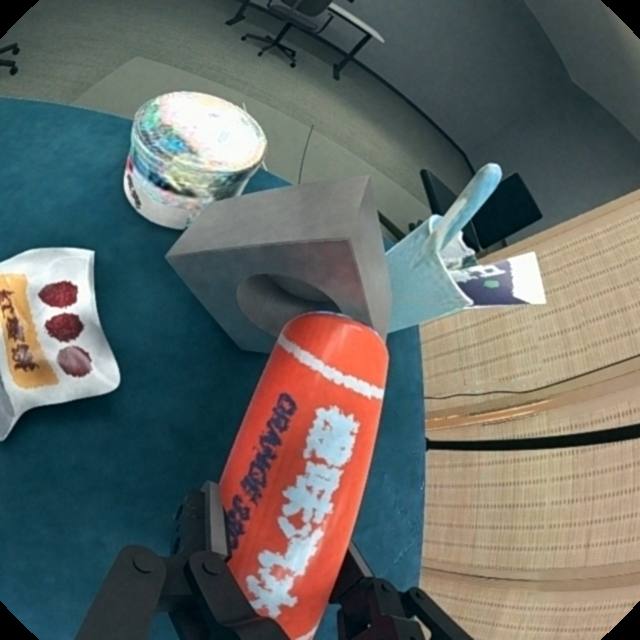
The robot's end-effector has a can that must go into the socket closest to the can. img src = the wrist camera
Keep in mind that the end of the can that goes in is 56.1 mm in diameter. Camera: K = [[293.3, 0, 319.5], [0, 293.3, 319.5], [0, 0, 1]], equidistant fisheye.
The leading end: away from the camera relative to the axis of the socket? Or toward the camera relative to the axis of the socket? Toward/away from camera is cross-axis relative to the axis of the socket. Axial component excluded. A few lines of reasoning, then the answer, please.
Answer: Leading end at (336, 341), socket at (289, 314)
Gap along the axis ≈ 3.0 mm
Pushed straight in, it lands at (337, 336)
Its miss has a component of 5.0 px away from the camera
Scale that way ≈ 1.04 px/mm
Offset = 5.0 / 1.04 = 4.8 mm
=> Away

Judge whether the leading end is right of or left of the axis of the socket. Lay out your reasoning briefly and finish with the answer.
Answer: Leading end at (336, 341), socket at (289, 314)
Gap along the axis ≈ 3.0 mm
Pushed straight in, it lands at (337, 336)
Its miss has a component of 53.5 px right
Scale that way ≈ 2.0 px/mm
Offset = 53.5 / 2.0 = 26.8 mm
=> Right

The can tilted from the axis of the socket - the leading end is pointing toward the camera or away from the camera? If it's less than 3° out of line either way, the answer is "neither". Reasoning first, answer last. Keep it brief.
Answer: If it were straight, the can would be seen about 60° from end-on
It's seen about 59° from end-on
Its back end leans 60 - 59 = 1° toward the camera, so its leading end points away from the camera
=> neither

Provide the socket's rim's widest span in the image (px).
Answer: 115 px

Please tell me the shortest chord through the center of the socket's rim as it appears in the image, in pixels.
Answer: 62 px

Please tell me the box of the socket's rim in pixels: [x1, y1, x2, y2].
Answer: [236, 273, 345, 345]

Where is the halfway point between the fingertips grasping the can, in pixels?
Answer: (269, 524)

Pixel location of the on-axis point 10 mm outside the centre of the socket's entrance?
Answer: (282, 330)

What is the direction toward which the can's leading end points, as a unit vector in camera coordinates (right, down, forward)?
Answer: [0.27, -0.79, 0.55]
